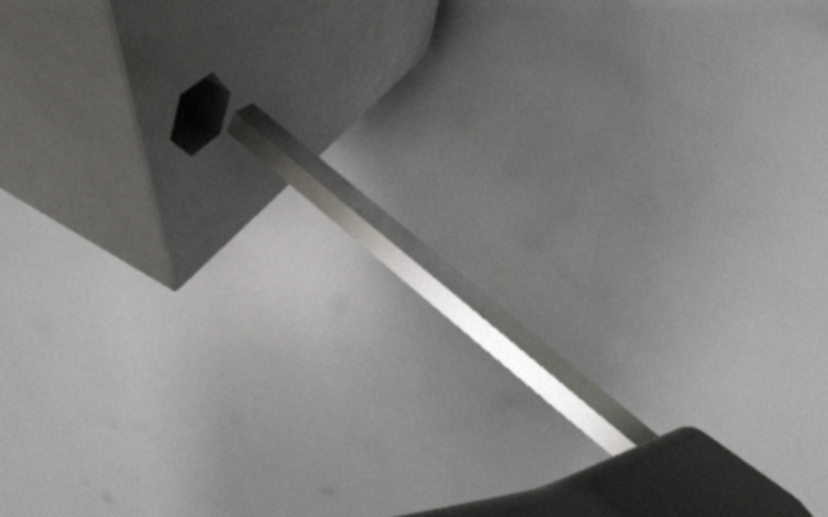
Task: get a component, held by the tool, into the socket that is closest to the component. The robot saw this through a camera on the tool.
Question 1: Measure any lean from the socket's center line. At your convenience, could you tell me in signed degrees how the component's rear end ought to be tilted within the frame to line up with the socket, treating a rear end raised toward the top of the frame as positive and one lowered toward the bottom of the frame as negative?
+8.5°

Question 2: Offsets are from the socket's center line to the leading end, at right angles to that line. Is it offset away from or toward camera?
Toward

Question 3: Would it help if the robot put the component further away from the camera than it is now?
Yes

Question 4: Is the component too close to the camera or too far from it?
Too close

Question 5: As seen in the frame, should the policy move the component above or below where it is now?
Below

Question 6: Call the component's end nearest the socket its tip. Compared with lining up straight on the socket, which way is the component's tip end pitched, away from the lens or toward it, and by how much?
Away from the lens, 9.8°
